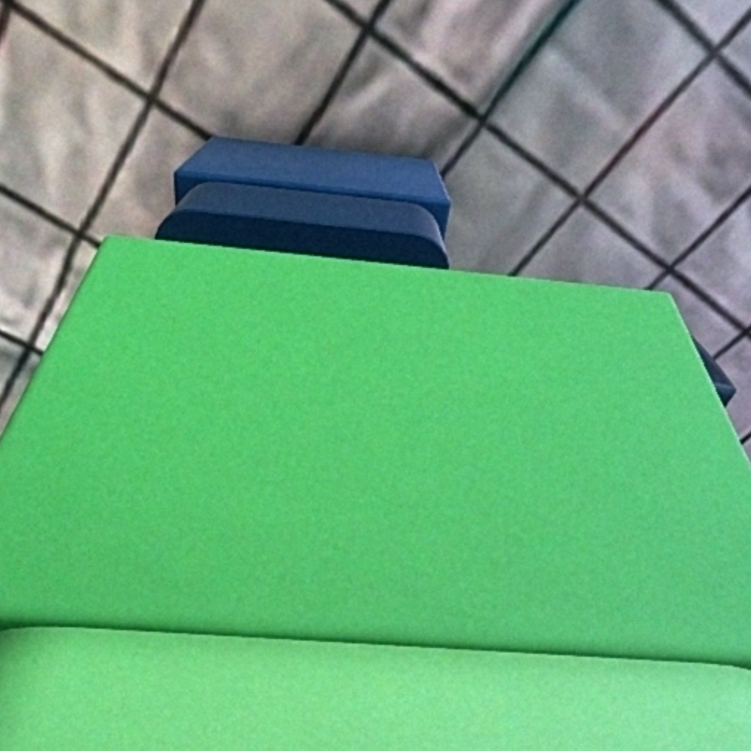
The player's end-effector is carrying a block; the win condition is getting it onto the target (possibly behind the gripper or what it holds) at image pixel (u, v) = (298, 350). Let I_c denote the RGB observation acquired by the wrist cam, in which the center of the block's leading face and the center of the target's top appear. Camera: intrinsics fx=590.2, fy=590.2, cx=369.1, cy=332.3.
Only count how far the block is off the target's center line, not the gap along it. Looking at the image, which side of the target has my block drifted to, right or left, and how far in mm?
Right, 13.2 mm
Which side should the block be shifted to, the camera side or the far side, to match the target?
The far side, 15.0 mm.
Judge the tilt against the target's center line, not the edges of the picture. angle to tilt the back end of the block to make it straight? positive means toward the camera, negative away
+18°
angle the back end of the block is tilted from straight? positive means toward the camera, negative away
-18°
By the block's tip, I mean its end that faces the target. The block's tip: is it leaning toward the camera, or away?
toward
